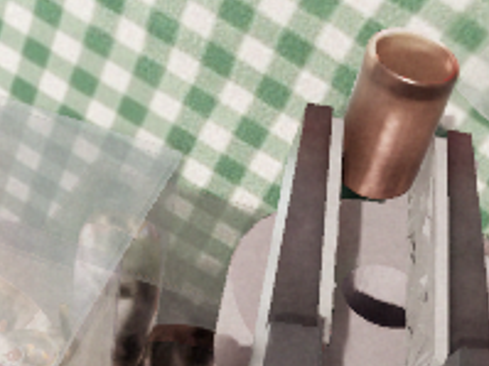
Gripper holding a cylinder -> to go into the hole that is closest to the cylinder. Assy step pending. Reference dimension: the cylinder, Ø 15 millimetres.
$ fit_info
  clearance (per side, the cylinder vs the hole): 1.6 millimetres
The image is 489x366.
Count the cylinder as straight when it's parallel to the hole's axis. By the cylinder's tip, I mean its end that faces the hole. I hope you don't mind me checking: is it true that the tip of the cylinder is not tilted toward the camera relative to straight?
Yes
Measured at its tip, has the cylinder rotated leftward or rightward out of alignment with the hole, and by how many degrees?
Leftward, 2.1°
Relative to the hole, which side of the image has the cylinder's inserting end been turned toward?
Left
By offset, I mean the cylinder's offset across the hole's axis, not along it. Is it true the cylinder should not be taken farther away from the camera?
No
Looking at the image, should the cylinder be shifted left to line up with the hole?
No
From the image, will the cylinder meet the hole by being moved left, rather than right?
No
